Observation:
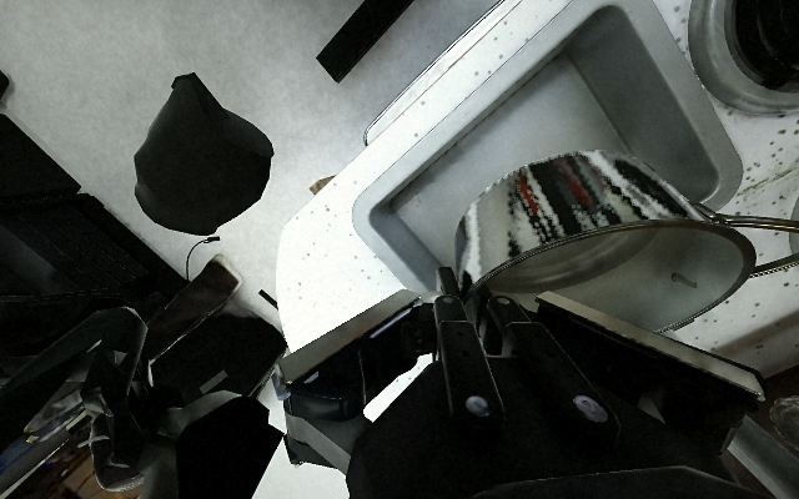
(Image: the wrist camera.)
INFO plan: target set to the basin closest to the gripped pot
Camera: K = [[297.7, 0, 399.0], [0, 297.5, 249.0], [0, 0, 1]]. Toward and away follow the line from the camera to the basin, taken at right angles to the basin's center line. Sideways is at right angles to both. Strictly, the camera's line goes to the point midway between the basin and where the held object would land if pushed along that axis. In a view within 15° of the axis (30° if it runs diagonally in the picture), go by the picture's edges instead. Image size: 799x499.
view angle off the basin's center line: 21 deg
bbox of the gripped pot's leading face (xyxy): [463, 153, 639, 271]
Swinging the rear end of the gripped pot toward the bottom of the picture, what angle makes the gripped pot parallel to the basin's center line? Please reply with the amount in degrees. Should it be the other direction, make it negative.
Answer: -24
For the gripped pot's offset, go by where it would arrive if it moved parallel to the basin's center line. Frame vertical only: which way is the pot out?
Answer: Toward the bottom
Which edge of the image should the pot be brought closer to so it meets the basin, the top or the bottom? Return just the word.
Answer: top
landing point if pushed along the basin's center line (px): (521, 209)
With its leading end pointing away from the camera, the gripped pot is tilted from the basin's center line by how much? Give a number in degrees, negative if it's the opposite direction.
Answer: -22
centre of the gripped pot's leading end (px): (544, 225)
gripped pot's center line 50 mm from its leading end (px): (573, 293)
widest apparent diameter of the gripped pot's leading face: 184 px
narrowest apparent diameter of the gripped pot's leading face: 105 px
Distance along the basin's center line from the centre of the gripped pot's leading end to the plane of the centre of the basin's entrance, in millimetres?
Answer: Can't tell exactly from this far: probably 43 to 70 mm. A closer look would help.
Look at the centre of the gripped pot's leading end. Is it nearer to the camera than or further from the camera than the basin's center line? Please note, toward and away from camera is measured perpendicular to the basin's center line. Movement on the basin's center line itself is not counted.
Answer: nearer
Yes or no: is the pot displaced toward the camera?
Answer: Yes
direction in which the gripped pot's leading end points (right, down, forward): [-0.01, -0.78, 0.63]
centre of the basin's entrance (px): (531, 202)
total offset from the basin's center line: 9.0 mm
